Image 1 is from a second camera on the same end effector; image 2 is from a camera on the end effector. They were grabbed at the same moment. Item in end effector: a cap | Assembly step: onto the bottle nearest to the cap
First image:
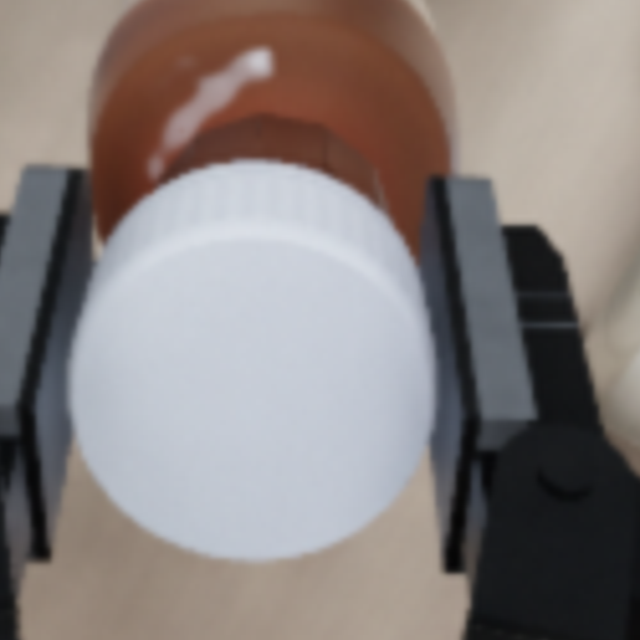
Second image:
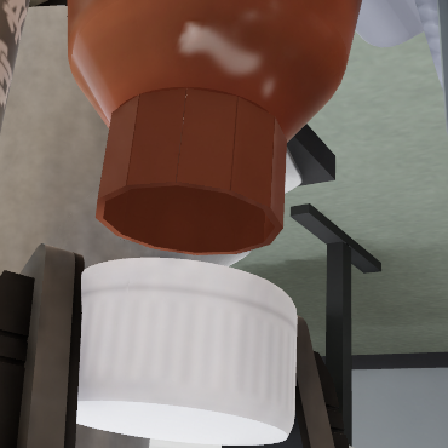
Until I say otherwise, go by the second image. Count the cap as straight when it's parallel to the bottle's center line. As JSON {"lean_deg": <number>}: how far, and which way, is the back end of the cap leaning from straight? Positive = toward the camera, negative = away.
{"lean_deg": 2}
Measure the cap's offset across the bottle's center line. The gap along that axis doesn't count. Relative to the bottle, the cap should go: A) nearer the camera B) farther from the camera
A
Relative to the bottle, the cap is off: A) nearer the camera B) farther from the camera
B
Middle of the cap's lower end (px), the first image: [255, 313]
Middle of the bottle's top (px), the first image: [267, 280]
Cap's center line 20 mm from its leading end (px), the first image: [252, 400]
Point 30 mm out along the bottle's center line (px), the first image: [261, 394]
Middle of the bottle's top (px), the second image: [187, 222]
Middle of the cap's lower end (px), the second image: [181, 297]
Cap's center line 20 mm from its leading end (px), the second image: [169, 419]
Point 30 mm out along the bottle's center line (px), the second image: [168, 399]
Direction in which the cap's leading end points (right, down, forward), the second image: [0.11, -0.88, 0.46]
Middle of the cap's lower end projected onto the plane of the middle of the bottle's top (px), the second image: [188, 226]
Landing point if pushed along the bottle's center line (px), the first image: [258, 270]
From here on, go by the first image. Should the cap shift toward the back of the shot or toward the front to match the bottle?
Toward the back
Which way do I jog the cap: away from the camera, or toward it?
away
